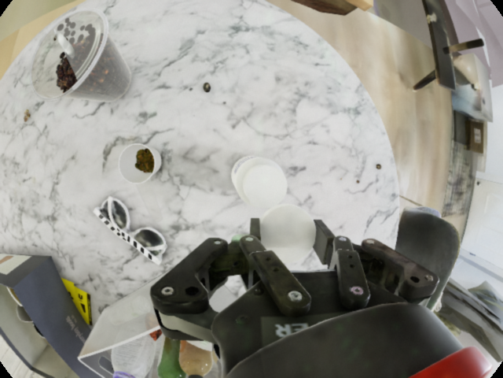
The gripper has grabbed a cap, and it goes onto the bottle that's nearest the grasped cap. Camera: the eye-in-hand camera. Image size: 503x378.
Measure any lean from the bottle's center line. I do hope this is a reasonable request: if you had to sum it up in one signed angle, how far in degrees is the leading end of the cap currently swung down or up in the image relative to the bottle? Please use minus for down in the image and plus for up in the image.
-9°
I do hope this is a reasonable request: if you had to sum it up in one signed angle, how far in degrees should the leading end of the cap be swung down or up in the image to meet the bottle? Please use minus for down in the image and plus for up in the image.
+9°
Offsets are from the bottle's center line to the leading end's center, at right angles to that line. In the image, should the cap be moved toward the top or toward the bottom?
Top
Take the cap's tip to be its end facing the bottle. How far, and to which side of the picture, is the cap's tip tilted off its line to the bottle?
9° to the right
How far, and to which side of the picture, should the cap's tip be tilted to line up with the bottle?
9° to the left
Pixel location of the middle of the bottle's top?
(266, 187)
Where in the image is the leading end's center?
(284, 231)
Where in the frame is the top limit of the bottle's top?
(267, 165)
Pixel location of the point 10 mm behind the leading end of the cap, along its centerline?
(286, 234)
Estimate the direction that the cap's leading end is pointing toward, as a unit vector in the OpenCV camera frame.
[-0.01, -0.04, 1.00]
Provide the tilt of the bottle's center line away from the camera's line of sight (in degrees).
18 degrees
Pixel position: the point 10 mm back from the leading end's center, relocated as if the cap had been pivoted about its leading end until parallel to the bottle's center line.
(288, 236)
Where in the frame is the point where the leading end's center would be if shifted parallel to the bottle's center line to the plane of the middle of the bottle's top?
(273, 218)
